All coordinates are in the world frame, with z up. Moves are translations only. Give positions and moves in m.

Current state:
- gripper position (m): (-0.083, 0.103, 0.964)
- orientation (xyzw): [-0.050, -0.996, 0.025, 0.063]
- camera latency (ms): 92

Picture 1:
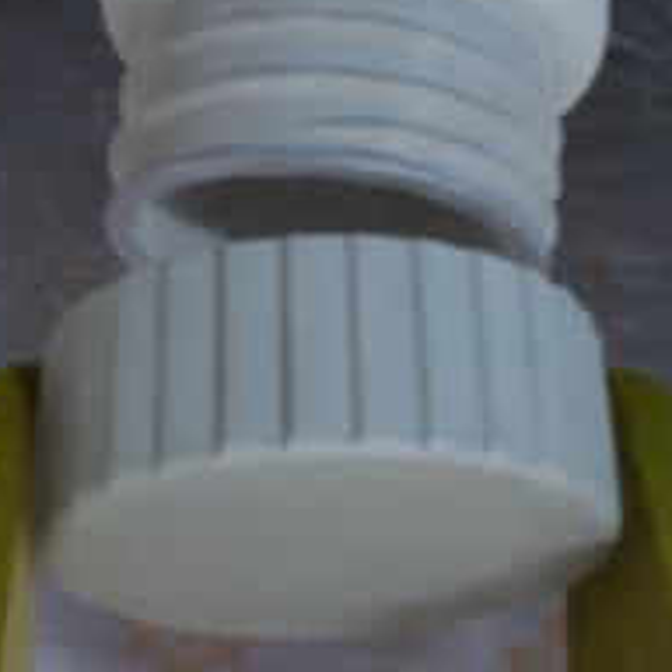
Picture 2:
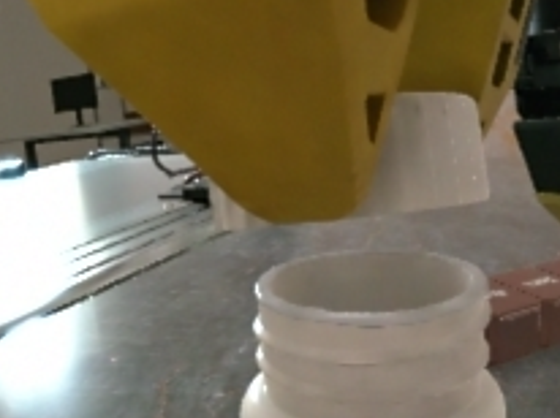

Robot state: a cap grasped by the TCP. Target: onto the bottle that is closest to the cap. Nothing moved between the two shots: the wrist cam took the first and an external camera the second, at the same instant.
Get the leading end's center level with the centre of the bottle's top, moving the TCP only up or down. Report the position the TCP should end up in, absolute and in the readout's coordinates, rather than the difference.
(-0.083, 0.103, 0.954)
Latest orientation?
[-0.050, -0.996, 0.025, 0.063]
